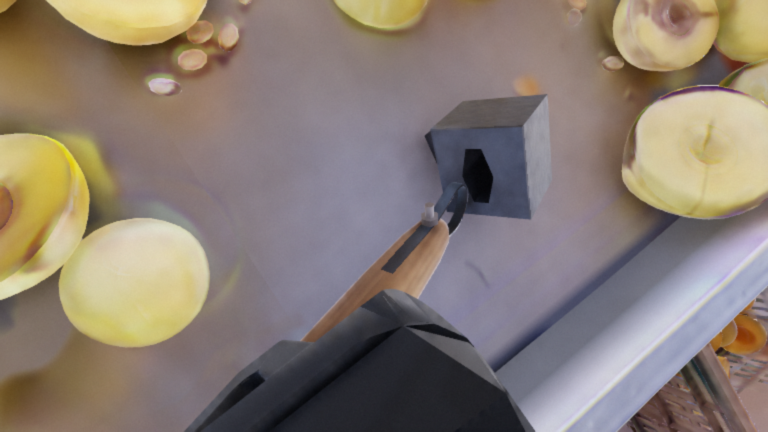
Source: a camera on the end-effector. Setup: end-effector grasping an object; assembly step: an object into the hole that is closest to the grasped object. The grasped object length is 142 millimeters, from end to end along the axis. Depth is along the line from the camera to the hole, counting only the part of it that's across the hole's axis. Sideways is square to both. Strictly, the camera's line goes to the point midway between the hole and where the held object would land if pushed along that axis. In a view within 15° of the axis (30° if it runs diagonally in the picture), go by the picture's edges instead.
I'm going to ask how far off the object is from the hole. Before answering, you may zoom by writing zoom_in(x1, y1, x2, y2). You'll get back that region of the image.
zoom_in(330, 100, 540, 310)
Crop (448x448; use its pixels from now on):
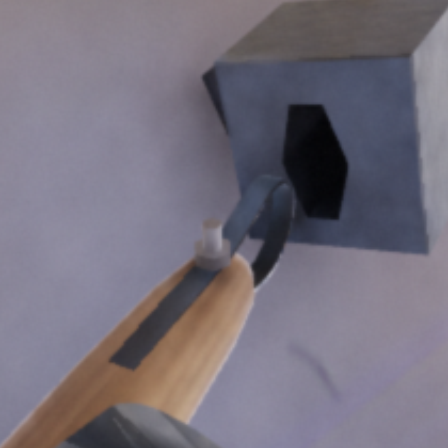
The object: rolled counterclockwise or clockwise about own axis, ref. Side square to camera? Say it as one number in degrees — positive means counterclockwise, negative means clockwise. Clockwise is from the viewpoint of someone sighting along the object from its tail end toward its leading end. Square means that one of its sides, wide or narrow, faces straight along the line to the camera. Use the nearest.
29
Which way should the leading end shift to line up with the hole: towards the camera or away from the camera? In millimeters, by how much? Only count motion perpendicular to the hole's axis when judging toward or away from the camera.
8 mm towards
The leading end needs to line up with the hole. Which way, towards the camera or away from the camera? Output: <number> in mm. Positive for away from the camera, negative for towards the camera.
-8
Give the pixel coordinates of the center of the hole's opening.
[314, 163]
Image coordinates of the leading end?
[285, 200]
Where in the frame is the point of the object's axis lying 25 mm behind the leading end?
[226, 274]
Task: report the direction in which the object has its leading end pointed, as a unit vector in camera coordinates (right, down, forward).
[0.52, -0.53, 0.66]
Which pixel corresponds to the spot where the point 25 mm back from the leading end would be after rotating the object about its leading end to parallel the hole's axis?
[226, 274]
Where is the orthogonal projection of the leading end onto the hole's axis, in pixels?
[308, 171]
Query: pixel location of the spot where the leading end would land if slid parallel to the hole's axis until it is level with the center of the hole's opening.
[291, 192]
